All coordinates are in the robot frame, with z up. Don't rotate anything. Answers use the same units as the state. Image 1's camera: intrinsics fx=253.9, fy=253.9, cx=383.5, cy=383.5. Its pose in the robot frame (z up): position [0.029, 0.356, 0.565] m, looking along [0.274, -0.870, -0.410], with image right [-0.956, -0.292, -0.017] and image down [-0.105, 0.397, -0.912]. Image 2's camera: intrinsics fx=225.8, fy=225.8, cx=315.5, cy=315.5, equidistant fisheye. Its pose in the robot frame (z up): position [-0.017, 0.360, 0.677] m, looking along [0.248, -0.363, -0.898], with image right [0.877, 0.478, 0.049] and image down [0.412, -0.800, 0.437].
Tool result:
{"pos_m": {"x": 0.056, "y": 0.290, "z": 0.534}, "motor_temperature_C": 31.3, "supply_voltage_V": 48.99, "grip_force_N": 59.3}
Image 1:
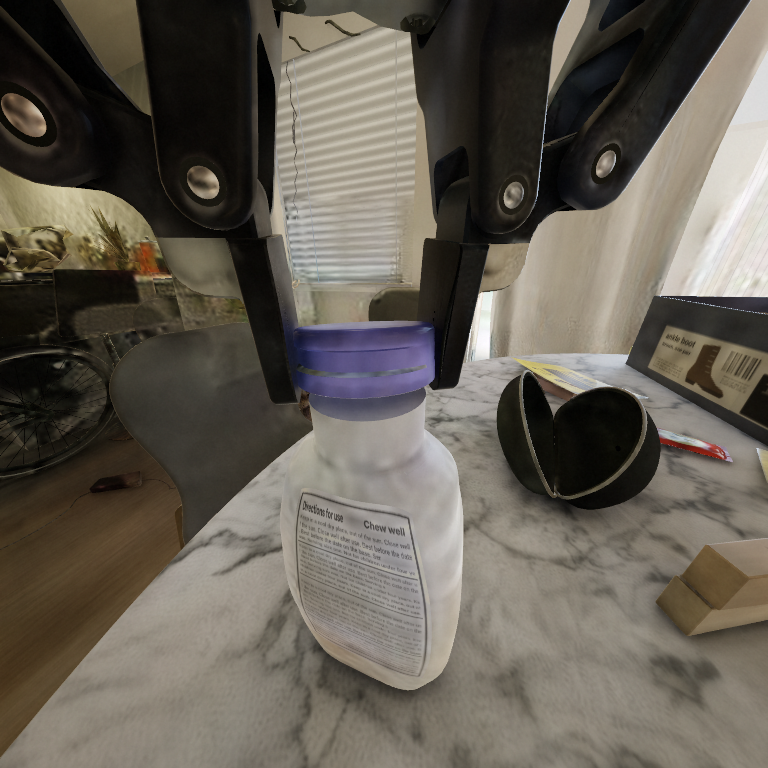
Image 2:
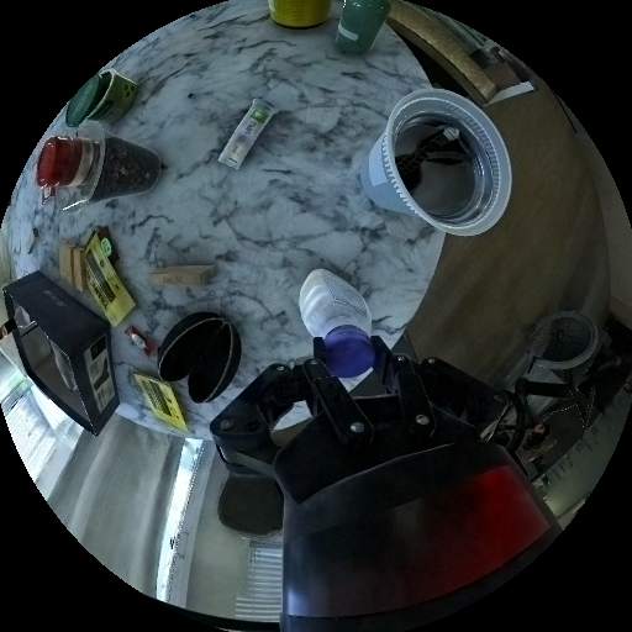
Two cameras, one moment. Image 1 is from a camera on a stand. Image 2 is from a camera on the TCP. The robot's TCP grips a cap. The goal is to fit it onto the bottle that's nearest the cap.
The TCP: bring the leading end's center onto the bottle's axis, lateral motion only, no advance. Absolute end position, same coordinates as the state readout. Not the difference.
{"x": 0.056, "y": 0.290, "z": 0.534}
